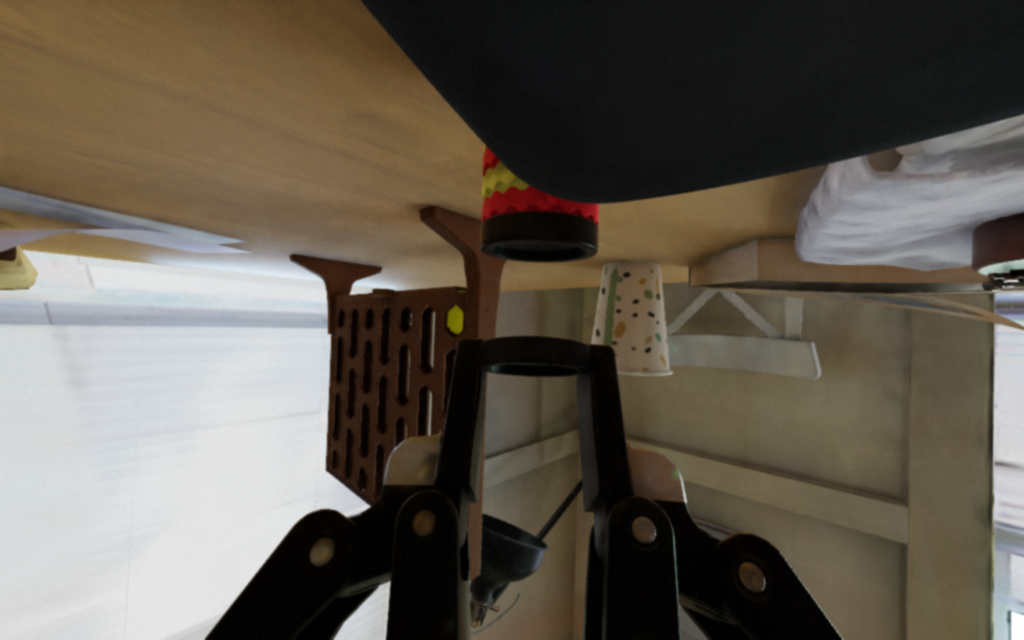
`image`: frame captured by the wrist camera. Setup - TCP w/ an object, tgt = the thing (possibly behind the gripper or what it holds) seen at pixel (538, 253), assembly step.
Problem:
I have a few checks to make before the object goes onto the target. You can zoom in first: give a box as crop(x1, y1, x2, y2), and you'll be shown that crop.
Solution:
crop(460, 150, 700, 390)
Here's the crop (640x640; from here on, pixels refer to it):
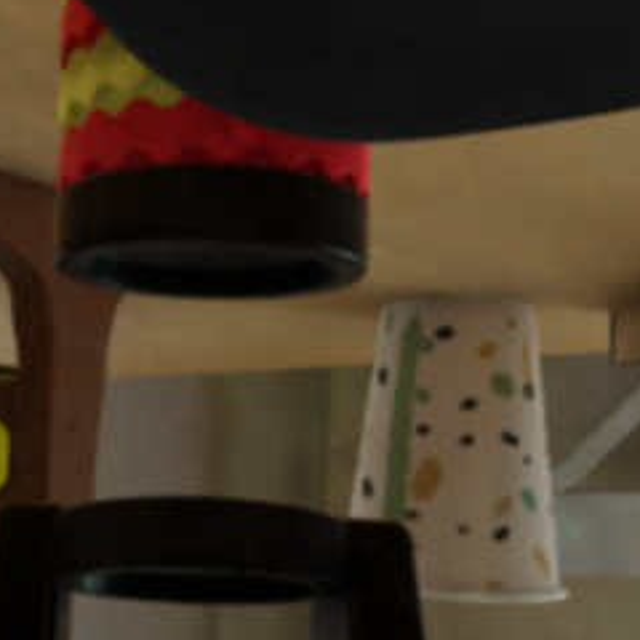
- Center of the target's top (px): (208,274)
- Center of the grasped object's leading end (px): (197,527)
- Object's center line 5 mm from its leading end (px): (196,575)
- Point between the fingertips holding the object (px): (195,555)
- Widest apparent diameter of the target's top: 312 px
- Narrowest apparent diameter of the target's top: 63 px
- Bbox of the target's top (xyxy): [56, 238, 367, 301]
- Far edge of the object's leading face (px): (197,551)
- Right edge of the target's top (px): (366,278)
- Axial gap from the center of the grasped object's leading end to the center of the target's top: 26.2 mm
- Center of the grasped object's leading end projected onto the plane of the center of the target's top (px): (206,277)
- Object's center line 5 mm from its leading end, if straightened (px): (196,575)
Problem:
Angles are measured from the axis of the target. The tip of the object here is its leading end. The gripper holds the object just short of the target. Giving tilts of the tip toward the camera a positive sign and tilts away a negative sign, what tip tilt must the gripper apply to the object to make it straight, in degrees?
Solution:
+14°
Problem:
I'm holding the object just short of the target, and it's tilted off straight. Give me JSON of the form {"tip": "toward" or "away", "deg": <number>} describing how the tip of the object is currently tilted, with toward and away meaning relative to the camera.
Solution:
{"tip": "away", "deg": 14}
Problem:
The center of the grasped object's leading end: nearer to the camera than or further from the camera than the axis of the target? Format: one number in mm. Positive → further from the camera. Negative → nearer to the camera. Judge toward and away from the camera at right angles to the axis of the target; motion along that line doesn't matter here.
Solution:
1.5
